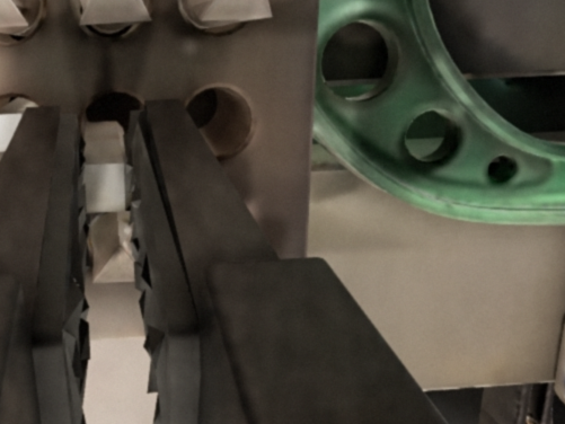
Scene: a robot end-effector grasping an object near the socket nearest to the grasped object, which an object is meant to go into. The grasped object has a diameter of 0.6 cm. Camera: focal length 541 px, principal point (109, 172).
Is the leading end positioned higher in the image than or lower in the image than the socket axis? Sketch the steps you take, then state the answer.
Leading end at (104, 139), socket at (116, 128)
Gap along the axis ≈ 0.3 mm
Pushed straight in, it lands at (104, 138)
Its miss has a component of 10.8 px toward the bottom of the picture
Scale that way ≈ 5.94 px/mm
Offset = 10.8 / 5.94 = 1.8 mm
Final answer: lower

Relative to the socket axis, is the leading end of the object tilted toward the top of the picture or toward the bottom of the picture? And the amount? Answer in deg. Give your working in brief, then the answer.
Leading end at (104, 139)
20 mm back along its center line: (106, 172)
If it were straight, that would be at (107, 165)
The difference has a component of 7.6 px toward the bottom of the picture
At about 7.46 px/mm, that's 7.6 / 7.46 = 1.0 mm
Its tail end leans asin(1.0 / 20) = 3° that way, so its leading end points toward the top of the picture
Final answer: up, 3 degrees

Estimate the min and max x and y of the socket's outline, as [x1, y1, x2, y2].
[80, 91, 151, 163]

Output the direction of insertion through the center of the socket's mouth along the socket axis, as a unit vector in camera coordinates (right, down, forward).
[-0.02, -0.23, 0.97]

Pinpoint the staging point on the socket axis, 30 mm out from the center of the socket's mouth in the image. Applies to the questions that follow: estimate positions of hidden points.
(125, 167)

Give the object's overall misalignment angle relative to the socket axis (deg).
3 degrees
